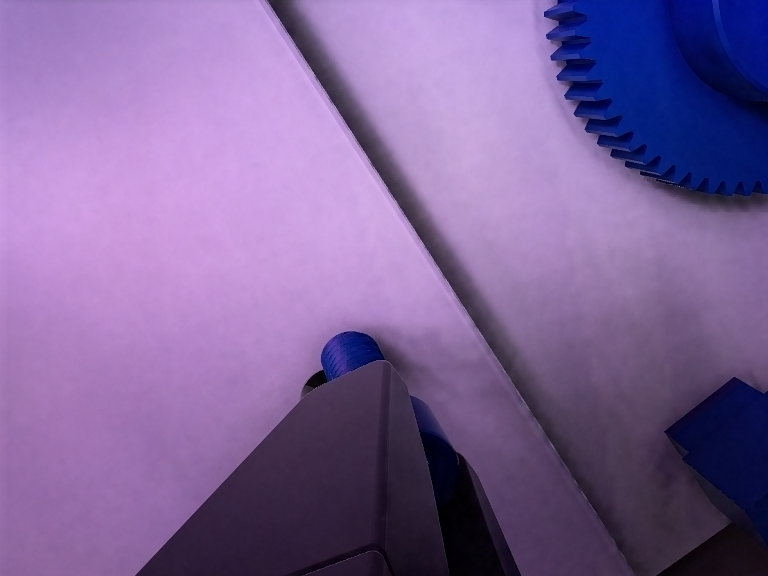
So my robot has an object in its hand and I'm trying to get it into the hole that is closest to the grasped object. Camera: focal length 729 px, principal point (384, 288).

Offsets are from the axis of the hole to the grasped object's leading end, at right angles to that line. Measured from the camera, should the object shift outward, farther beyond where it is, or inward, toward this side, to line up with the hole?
Outward
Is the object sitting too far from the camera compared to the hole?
No
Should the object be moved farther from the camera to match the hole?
Yes
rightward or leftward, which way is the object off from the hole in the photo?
rightward
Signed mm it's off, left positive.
-4 mm
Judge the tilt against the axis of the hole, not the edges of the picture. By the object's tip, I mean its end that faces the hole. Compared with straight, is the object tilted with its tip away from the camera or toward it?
It's tilted with its tip toward the camera.
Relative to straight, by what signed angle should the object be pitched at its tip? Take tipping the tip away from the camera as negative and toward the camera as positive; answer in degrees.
-7°
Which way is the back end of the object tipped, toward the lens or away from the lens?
Away from the lens
